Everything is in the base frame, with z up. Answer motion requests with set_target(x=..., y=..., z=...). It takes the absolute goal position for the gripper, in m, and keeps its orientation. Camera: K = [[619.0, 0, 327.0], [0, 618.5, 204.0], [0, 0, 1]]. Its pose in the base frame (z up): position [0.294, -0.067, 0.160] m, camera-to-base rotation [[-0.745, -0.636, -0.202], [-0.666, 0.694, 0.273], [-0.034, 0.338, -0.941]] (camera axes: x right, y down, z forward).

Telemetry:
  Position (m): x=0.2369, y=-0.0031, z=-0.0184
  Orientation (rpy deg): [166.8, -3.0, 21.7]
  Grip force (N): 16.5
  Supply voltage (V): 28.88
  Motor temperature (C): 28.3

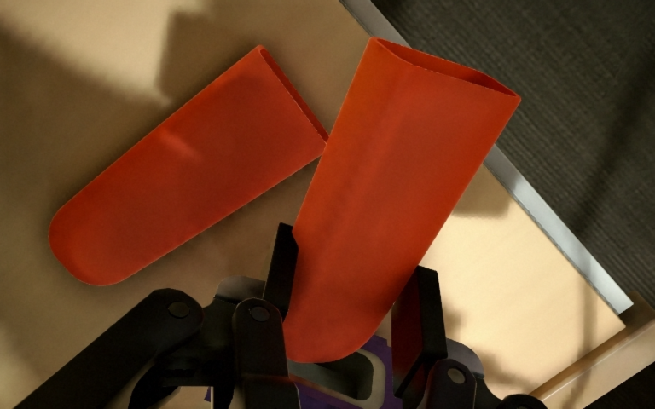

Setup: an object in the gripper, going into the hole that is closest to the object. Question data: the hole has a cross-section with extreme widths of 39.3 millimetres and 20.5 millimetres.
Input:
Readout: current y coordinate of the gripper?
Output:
-0.0031
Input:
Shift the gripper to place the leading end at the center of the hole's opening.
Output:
set_target(x=0.2304, y=-0.0035, z=-0.0177)
